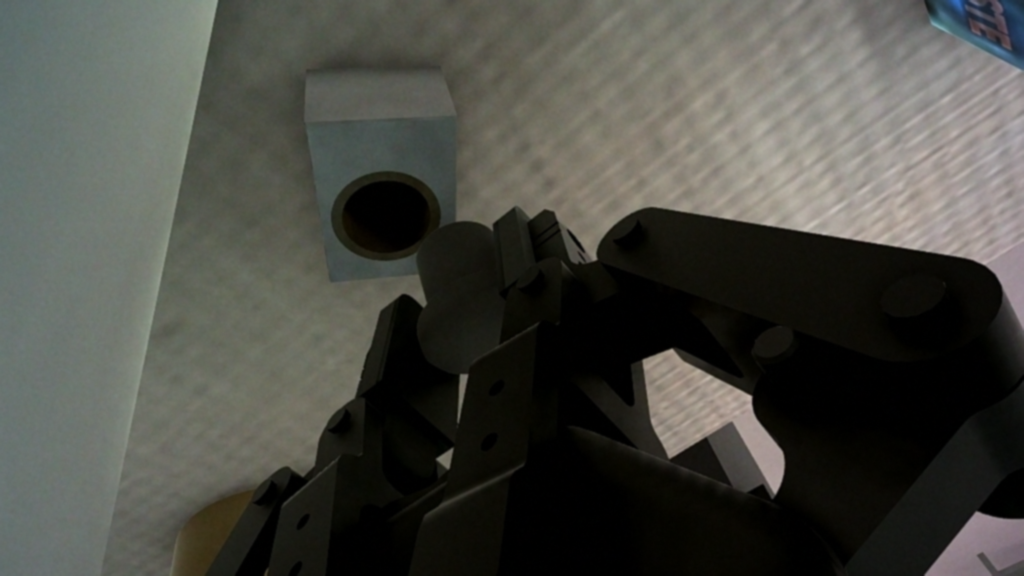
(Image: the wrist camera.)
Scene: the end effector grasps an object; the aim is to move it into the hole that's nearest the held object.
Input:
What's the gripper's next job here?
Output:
Swing the object's back end 5° left and 7° to the near side, pivoting on its leading end. Shift the object 15.8 mm left and 2.4 mm to the near side. Then push it straight in.
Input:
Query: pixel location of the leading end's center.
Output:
[456, 251]
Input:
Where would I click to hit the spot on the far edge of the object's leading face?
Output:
[460, 279]
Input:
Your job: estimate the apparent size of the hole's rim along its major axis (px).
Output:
89
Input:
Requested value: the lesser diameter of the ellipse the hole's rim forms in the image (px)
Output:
72
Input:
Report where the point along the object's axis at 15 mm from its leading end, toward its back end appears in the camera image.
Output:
[473, 293]
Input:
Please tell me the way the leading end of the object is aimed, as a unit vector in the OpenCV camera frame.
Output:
[-0.31, -0.71, 0.63]
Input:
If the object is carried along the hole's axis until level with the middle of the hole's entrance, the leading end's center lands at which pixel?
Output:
[447, 215]
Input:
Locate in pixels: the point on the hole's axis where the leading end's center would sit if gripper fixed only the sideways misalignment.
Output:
[391, 255]
